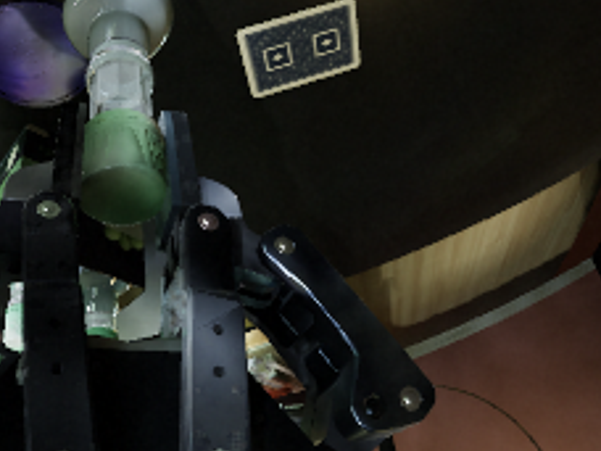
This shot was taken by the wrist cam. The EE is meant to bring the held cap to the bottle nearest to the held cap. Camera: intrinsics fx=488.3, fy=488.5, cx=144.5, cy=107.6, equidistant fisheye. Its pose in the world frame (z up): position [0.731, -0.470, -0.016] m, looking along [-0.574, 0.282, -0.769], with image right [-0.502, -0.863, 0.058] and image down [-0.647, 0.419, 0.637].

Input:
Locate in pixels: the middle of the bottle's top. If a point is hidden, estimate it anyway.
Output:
(120, 117)
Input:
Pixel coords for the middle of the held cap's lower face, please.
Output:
(121, 140)
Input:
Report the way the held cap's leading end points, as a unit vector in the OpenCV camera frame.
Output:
[-0.05, -0.63, 0.78]
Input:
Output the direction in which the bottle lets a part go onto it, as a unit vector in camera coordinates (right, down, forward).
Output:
[-0.06, -0.64, 0.77]
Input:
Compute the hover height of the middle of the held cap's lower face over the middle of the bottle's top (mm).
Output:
15 mm
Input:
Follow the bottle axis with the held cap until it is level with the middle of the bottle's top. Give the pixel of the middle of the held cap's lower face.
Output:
(120, 108)
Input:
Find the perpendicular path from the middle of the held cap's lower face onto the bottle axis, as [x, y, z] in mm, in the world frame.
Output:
[-3.2, 2.0, 0.0]
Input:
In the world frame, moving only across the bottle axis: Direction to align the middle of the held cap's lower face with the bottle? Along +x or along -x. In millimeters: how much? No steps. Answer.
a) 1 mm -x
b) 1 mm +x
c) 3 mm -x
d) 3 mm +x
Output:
c
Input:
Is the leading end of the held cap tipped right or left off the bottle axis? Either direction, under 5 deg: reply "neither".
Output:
neither
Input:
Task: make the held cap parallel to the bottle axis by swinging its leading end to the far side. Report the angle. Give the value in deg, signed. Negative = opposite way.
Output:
-0.8
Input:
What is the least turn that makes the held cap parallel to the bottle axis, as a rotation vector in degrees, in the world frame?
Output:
[0, -1, 0]
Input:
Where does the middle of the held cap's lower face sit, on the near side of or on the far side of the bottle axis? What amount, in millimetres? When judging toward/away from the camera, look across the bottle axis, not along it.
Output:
near side, 4 mm
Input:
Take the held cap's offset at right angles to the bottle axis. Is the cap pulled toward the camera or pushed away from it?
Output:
pulled
